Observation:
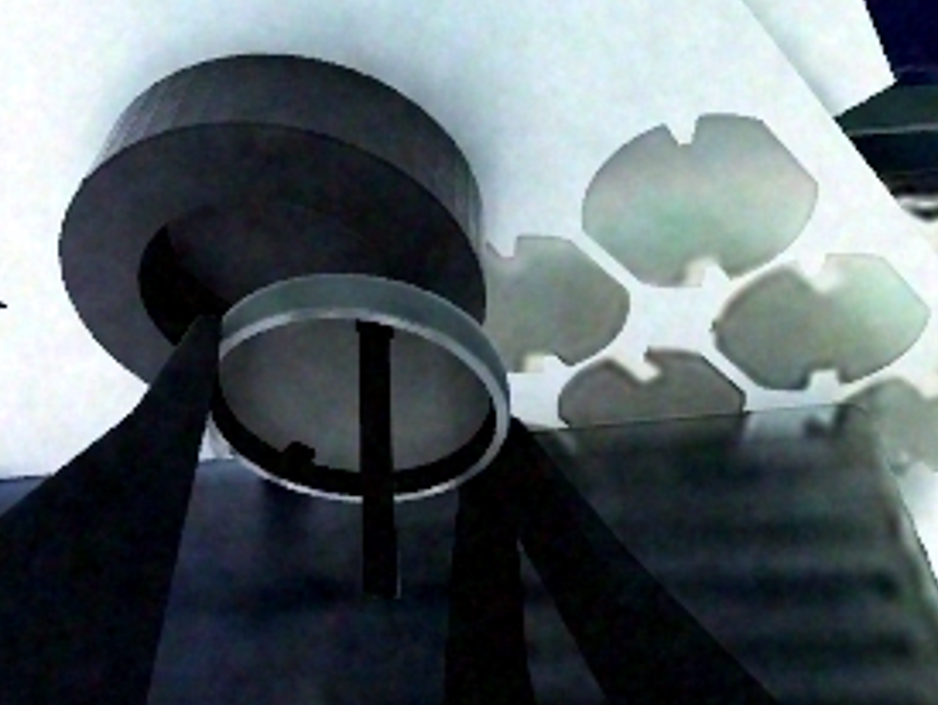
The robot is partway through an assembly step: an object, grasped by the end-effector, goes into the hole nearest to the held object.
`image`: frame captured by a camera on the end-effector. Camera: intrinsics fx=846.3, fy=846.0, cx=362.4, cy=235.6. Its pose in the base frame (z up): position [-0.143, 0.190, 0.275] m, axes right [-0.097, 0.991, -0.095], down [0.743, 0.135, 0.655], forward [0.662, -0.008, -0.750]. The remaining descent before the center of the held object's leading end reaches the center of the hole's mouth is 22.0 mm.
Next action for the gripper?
Shift the object 17 mm to the left and 12 mm away from the viewer. Then guide it straight in.
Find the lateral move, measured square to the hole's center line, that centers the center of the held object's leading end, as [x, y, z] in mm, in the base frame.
[10.5, -17.6, 0.0]
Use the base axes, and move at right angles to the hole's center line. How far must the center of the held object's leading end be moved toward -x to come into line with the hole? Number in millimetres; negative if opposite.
-10
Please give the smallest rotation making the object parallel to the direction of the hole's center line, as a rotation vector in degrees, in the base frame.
[0, 0, 0]
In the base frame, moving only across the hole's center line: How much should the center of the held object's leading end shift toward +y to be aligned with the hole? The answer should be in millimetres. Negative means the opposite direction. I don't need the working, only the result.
-18
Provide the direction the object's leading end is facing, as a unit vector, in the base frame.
[-0.01, 0.00, -1.00]
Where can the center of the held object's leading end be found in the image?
[356, 371]
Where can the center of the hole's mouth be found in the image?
[270, 303]
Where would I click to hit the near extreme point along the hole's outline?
[284, 201]
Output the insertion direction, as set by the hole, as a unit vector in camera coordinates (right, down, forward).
[0.10, -0.65, 0.75]
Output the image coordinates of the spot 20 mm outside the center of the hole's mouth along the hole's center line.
[249, 387]
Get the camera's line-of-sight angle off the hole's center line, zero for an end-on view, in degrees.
47°
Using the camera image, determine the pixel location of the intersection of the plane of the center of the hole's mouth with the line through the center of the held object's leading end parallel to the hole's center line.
[368, 276]
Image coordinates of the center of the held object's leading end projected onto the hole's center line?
[247, 396]
